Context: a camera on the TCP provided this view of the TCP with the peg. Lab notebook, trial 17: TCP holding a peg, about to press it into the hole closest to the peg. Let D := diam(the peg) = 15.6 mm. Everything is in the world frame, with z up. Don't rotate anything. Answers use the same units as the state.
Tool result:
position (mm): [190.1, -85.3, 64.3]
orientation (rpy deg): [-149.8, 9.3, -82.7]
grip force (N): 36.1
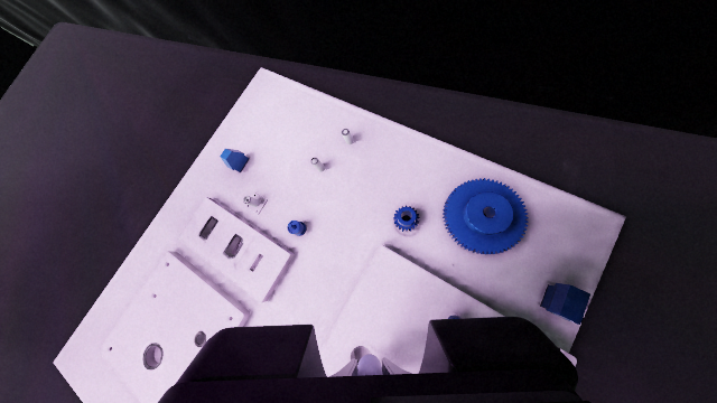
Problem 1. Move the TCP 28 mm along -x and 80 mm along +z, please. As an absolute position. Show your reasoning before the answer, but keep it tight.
Now at [190.1, -85.3, 64.3]
Move by [-28.0, 0.0, 80.0]
x: 190.1 - 28.0 = 162.1
y: -85.3 + 0.0 = -85.3
z: 64.3 + 80.0 = 144.3
Answer: [162.1, -85.3, 144.3]
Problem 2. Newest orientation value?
[-149.8, 9.3, -82.7]
